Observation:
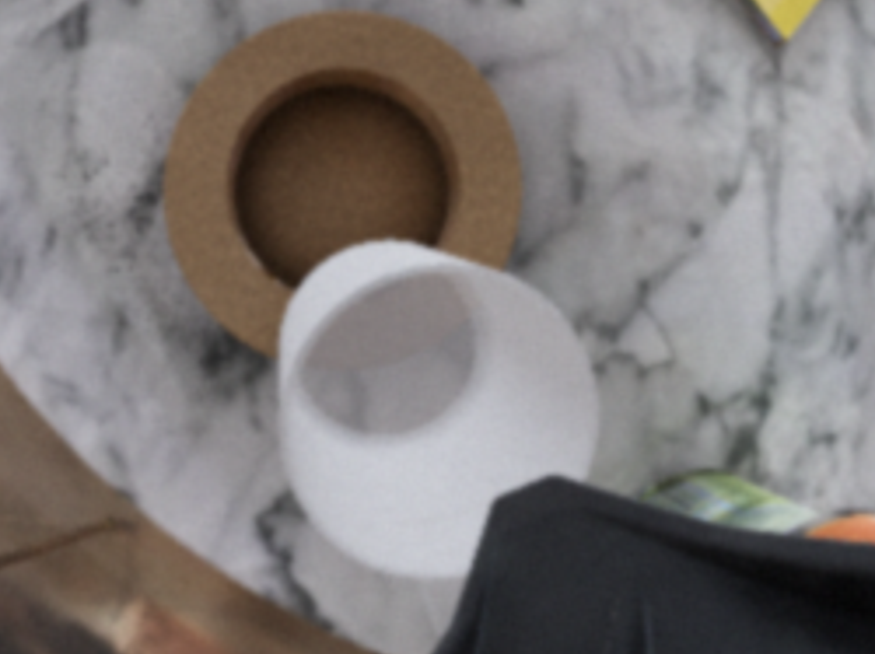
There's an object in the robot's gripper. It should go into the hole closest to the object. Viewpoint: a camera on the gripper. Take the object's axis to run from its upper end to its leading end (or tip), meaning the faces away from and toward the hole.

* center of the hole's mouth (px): (344,182)
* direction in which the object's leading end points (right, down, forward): [-0.41, -0.13, 0.90]
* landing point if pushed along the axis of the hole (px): (385,346)
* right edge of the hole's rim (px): (461,186)
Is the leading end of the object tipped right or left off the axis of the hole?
left
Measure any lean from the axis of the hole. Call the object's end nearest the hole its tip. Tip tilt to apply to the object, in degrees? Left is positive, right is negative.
-4°
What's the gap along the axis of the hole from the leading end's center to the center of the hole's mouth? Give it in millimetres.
Hard to tell from nearly end-on: about 0 to 6 mm. A side view would help.
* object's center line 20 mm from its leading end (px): (406,376)
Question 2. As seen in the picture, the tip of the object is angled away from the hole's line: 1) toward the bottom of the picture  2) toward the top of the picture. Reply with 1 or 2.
2
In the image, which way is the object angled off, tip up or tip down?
Tip up
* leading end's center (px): (387,348)
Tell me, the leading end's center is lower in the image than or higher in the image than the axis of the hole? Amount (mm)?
34.1 mm lower
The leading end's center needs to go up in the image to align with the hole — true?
yes
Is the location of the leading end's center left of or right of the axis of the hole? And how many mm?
8.9 mm right
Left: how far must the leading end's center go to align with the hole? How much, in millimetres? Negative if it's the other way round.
8.9
